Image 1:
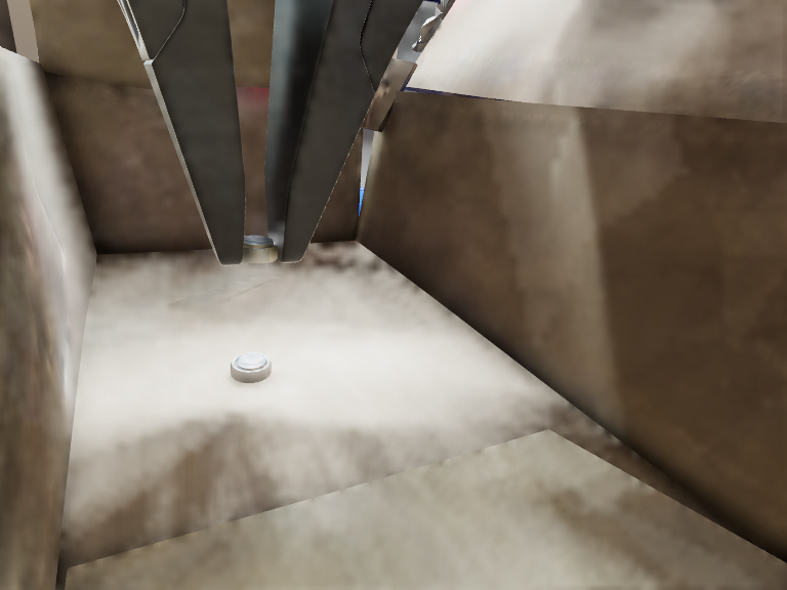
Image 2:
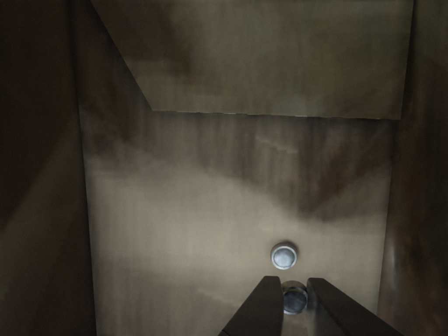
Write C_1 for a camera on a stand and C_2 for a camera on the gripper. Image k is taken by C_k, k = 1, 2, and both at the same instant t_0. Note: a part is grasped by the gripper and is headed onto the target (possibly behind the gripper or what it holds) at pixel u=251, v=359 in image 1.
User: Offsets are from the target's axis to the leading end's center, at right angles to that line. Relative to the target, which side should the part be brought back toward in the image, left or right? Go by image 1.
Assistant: Left
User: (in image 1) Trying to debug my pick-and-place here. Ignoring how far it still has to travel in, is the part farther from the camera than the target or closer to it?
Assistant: Closer
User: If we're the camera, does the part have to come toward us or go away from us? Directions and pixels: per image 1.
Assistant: away from us
